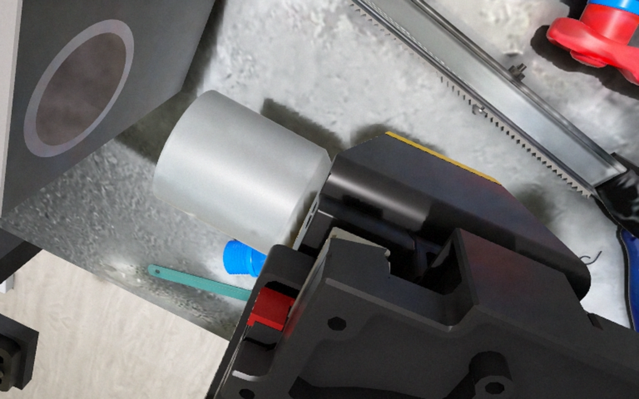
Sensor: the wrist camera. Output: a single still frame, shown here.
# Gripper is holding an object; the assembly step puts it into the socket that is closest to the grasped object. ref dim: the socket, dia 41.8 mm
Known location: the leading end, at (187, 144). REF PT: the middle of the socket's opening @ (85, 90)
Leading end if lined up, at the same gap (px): (181, 150)
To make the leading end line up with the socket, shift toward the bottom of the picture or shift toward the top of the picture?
Down
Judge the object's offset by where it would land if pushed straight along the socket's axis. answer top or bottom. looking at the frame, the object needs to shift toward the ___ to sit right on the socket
bottom
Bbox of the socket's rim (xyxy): [35, 32, 126, 145]
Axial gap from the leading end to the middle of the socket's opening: 35.7 mm
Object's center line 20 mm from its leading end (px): (239, 172)
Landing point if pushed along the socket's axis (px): (92, 85)
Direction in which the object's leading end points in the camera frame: [-0.88, -0.47, -0.04]
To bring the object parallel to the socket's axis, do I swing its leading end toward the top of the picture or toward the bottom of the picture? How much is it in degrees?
Up, 4°
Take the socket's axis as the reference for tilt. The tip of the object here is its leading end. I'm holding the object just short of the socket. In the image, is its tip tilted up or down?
Down
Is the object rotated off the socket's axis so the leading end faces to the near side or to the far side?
Far side
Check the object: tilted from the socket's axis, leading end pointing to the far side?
Yes
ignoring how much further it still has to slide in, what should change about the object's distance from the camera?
make it closer
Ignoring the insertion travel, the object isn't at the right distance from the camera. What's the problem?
It's too far from the camera.
